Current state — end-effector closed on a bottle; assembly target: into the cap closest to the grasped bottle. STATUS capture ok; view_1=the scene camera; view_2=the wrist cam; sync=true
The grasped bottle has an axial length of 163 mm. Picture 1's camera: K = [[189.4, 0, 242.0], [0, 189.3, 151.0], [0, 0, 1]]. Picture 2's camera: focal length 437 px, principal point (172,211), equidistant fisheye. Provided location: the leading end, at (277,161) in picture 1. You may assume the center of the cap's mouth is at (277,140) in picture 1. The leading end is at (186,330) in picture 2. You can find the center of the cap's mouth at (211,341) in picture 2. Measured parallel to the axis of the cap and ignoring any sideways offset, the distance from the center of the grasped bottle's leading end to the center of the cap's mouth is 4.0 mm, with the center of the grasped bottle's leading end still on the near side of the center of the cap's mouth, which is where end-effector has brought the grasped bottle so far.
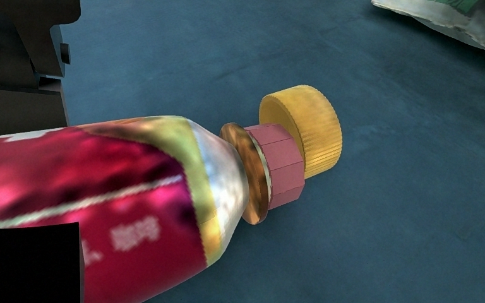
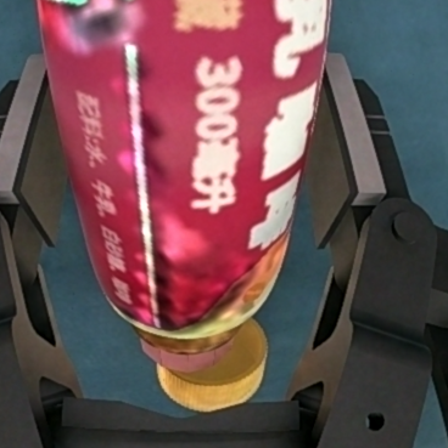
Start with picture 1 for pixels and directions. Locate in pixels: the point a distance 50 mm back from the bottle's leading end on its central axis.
(144,201)

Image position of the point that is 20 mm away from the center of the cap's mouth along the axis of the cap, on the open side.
(233,156)

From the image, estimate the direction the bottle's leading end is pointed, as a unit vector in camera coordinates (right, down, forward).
[0.91, -0.23, 0.35]

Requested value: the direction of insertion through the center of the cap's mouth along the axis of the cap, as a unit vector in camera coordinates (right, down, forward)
[0.92, -0.33, 0.20]

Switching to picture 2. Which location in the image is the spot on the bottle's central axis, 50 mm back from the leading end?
(186,221)

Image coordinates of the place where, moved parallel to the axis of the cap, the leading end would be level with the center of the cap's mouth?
(186,338)

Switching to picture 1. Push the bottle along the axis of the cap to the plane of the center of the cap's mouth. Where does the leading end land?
(286,158)

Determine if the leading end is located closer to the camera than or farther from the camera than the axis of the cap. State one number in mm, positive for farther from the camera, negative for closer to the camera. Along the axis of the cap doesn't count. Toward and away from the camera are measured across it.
-2

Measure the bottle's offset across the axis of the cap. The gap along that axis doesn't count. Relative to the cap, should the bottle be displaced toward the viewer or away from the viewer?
Away from the viewer

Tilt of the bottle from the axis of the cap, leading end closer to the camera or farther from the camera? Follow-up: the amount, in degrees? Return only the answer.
farther, 9.6 degrees

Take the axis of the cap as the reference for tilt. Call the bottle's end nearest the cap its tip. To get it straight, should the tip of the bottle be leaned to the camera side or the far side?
Lean it 9.6° to the camera side.

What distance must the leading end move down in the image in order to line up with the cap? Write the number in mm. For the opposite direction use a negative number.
-8

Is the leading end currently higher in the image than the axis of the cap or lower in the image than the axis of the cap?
lower

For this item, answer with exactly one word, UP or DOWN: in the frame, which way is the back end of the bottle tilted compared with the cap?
UP

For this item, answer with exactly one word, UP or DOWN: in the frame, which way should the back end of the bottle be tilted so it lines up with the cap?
DOWN

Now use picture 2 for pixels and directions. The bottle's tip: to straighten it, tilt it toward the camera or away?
Toward, by 10.6°.

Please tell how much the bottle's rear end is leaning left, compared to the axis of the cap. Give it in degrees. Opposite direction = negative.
-0.8

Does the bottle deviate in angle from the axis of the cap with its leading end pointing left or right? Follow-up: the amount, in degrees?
left, 0.8 degrees
